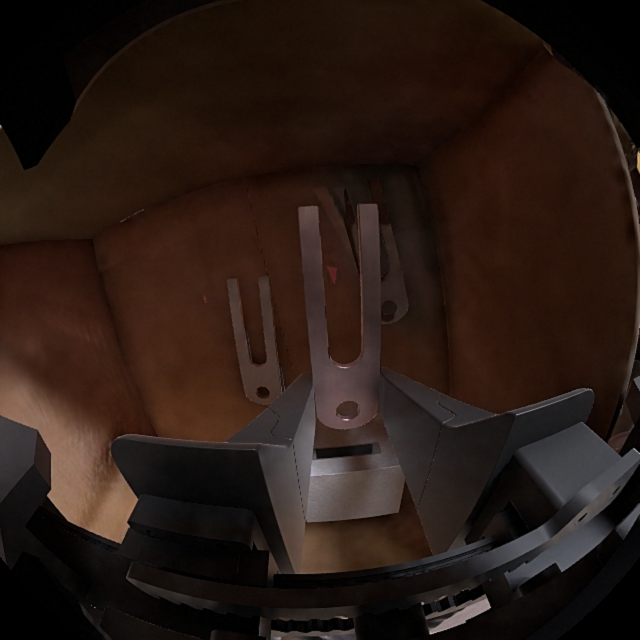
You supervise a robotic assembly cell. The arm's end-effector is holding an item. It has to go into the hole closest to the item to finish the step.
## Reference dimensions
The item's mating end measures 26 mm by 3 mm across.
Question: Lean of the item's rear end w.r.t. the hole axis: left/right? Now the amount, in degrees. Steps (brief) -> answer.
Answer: Leading end at (347, 427)
50 mm back along its center line: (343, 313)
If it were straight, that would be at (342, 312)
The difference has a component of 1.6 px right
At about 2.87 px/mm, that's 1.6 / 2.87 = 0.6 mm
Its rear end leans asin(0.6 / 50) = 1° that way, so its leading end points left
Final answer: Right, 1 degree

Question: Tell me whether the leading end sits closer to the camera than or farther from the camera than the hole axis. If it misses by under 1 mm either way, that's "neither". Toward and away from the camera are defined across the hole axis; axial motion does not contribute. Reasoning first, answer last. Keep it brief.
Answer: Leading end at (347, 427), hole at (344, 451)
Gap along the axis ≈ 27.5 mm
Pushed straight in, it lands at (349, 469)
Its miss has a component of 18.5 px closer to the camera
Scale that way ≈ 1.38 px/mm
Offset = 18.5 / 1.38 = 13.4 mm
Final answer: Closer

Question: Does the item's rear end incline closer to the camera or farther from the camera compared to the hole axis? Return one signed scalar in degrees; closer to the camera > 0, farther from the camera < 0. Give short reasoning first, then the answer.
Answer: If it were straight, the item would be seen about 51° from end-on
It's seen about 50° from end-on
Its rear end leans 51 - 50 = 1° closer to the camera, so its leading end points farther from the camera
Final answer: 1

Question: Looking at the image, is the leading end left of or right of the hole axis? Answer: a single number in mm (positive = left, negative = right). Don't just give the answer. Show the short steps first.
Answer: Leading end at (347, 427), hole at (344, 451)
Gap along the axis ≈ 27.5 mm
Pushed straight in, it lands at (349, 469)
Its miss has a component of 3.8 px right
Scale that way ≈ 2.01 px/mm
Offset = 3.8 / 2.01 = 1.9 mm
Final answer: -1.9

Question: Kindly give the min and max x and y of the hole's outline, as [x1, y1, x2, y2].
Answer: [314, 443, 375, 458]

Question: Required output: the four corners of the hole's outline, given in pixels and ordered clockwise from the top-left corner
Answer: (314, 449), (372, 443), (375, 453), (315, 458)

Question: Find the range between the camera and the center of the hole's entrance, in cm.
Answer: 14.7 cm

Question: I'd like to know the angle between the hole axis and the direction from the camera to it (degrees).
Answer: 46 degrees

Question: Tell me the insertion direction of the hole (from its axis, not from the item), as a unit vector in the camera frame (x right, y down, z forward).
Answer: [0.08, 0.96, 0.28]
